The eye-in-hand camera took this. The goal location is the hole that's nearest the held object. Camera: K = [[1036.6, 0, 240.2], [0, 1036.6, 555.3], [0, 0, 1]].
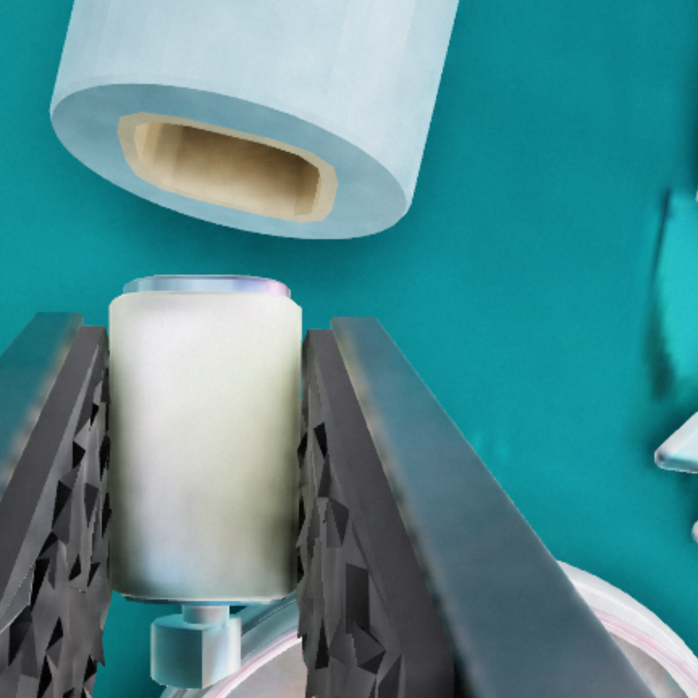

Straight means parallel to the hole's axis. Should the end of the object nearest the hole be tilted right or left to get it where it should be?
right

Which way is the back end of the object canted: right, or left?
It's canted right.

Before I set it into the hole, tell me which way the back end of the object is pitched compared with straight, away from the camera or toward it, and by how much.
Away from the camera by 4.0°

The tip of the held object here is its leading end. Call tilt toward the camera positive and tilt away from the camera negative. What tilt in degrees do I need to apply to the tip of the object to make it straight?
-4.0°

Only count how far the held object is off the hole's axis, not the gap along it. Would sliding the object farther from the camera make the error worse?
No

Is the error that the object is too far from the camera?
No

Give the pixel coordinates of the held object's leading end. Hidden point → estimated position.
(207, 286)

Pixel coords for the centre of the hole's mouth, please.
(229, 172)

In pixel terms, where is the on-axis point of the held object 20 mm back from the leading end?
(205, 529)

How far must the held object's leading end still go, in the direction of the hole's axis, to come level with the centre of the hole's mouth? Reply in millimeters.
12 mm

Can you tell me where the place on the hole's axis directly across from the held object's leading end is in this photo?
(198, 305)

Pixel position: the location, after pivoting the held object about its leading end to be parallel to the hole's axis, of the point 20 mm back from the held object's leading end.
(152, 523)

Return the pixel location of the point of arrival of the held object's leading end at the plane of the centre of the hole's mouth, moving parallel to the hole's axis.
(240, 142)
